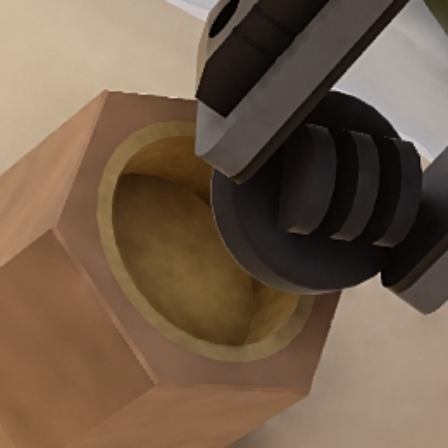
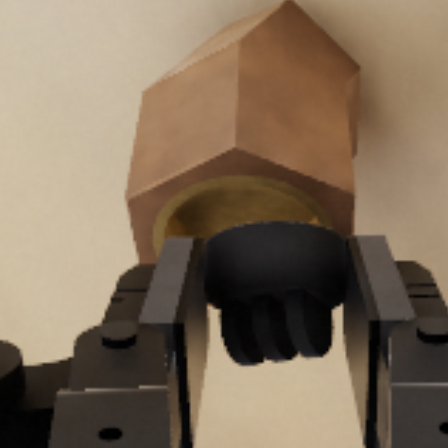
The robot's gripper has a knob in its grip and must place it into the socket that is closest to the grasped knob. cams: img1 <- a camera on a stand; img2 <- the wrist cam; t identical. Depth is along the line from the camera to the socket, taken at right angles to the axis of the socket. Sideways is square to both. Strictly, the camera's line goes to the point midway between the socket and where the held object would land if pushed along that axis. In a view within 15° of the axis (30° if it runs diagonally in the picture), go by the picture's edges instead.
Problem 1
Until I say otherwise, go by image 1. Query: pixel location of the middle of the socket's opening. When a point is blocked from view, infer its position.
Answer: (209, 239)

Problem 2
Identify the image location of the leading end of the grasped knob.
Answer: (300, 195)

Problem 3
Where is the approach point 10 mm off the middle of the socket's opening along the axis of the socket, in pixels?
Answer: (250, 210)

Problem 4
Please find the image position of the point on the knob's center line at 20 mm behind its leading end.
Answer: (366, 179)

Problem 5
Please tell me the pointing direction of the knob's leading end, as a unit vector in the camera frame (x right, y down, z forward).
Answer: [-0.36, 0.07, 0.93]

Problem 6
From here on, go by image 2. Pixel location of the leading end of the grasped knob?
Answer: (276, 248)

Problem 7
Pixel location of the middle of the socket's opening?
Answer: (243, 242)

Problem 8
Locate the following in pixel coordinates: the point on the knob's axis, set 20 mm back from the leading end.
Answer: (278, 356)

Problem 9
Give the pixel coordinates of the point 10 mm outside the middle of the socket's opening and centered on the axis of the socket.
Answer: (242, 281)

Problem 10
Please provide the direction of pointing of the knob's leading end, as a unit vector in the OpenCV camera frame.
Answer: [-0.02, -0.89, 0.45]

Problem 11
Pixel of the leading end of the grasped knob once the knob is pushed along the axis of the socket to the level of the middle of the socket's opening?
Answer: (276, 213)

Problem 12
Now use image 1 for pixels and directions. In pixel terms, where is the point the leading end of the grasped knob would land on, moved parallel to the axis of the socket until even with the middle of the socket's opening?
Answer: (262, 222)

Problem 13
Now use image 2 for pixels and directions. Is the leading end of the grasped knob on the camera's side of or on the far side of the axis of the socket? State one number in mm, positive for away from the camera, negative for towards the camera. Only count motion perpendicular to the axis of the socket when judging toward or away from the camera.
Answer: -8

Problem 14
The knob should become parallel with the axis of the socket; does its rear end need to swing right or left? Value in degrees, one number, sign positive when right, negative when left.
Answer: -1

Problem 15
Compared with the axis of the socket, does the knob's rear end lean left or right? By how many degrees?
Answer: Right, 1°

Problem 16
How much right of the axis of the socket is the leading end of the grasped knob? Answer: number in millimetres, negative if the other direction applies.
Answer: 6

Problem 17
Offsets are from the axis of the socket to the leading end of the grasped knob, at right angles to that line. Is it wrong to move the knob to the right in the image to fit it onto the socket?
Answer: Yes

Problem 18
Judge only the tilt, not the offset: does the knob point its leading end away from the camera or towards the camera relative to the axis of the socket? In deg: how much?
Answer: Towards, 21°

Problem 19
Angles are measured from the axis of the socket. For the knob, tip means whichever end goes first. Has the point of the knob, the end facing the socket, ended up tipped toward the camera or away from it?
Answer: Toward the camera
